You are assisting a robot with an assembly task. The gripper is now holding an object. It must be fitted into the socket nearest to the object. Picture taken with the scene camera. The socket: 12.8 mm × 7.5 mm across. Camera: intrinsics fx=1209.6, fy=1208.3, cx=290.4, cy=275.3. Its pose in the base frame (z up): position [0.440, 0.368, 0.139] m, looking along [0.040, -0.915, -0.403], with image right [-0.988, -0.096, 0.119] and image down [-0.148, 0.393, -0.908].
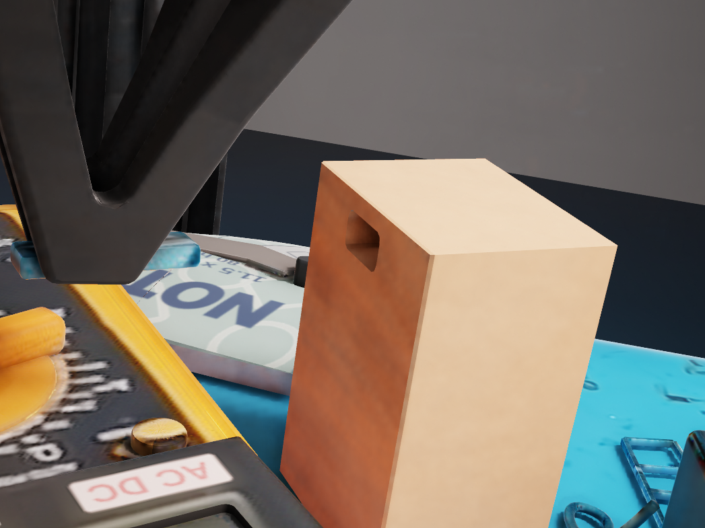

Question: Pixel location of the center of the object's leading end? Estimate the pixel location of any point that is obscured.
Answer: (192, 248)
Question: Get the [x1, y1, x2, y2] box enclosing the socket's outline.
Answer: [345, 210, 379, 271]
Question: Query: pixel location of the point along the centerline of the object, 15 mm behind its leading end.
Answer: (103, 254)
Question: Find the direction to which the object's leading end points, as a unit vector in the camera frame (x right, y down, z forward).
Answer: [0.92, -0.07, 0.39]
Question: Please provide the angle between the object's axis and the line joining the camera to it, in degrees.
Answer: 71
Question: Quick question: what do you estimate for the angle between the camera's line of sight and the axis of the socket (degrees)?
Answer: 64
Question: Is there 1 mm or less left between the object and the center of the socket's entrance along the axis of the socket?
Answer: No
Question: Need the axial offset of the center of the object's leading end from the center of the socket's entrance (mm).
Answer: 31
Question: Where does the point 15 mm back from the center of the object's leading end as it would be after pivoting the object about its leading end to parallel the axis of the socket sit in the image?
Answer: (103, 252)
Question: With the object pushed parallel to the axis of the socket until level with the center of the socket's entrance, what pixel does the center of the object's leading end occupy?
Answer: (363, 241)
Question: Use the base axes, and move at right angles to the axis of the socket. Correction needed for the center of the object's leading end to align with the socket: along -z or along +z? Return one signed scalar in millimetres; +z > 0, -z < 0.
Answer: 0
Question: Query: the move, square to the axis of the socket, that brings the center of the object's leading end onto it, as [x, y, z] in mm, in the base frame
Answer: [0.3, -0.5, -0.2]
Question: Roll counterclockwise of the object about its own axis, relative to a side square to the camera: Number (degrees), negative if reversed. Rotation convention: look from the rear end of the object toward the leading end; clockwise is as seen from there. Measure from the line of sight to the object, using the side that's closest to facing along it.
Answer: -18
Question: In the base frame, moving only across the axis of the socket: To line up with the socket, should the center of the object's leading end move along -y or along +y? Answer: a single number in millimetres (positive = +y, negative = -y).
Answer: -1
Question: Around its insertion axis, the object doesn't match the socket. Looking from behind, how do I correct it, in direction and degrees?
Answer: Clockwise by 7°
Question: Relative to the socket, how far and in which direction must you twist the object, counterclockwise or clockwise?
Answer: Twist it 7° clockwise.
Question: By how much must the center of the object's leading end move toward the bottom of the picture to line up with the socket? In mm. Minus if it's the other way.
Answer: 0
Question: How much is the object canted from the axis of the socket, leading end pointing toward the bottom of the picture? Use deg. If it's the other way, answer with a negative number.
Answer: -1
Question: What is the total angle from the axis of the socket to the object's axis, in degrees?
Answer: 1
